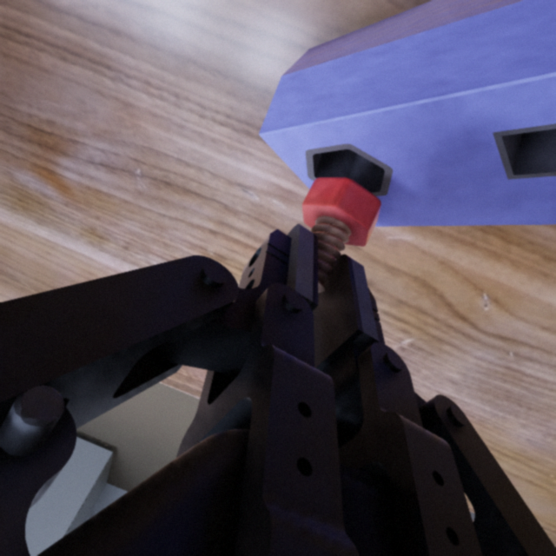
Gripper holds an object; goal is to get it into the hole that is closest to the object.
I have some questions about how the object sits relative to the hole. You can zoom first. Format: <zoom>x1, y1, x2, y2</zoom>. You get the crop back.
<zoom>260, 110, 460, 310</zoom>
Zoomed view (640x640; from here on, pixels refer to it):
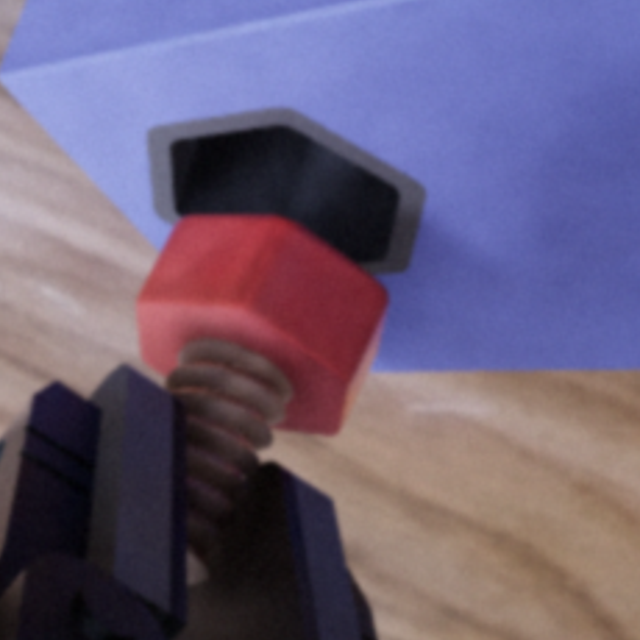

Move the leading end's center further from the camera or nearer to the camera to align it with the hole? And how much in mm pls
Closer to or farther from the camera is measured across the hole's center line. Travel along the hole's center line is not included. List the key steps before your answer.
Leading end at (285, 274), hole at (281, 202)
Gap along the axis ≈ 7.7 mm
Pushed straight in, it lands at (305, 210)
Its miss has a component of 0.6 px further from the camera
Scale that way ≈ 5.25 px/mm
Offset = 0.6 / 5.25 = 0.1 mm
Final answer: nearer, 0.1 mm

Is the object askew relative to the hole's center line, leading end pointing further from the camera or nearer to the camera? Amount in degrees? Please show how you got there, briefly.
If it were straight, the object would be seen about 61° from end-on
It's seen about 61° from end-on
Its tail end leans 61 - 61 = 0°
Final answer: 0 deg

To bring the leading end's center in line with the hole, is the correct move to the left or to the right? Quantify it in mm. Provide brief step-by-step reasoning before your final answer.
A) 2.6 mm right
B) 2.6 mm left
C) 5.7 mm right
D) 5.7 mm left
Leading end at (285, 274), hole at (281, 202)
Gap along the axis ≈ 7.7 mm
Pushed straight in, it lands at (305, 210)
Its miss has a component of 25.6 px to the right
Scale that way ≈ 9.73 px/mm
Offset = 25.6 / 9.73 = 2.6 mm
Final answer: B

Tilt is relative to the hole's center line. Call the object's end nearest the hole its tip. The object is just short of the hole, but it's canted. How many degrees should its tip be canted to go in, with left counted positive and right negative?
+8°

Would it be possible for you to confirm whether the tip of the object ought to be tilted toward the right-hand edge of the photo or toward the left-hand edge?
It ought to be tilted toward the left-hand edge.
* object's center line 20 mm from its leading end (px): (204, 440)
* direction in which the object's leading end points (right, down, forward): [0.44, -0.86, 0.26]
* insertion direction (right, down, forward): [0.31, -0.91, 0.27]
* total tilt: 8 deg
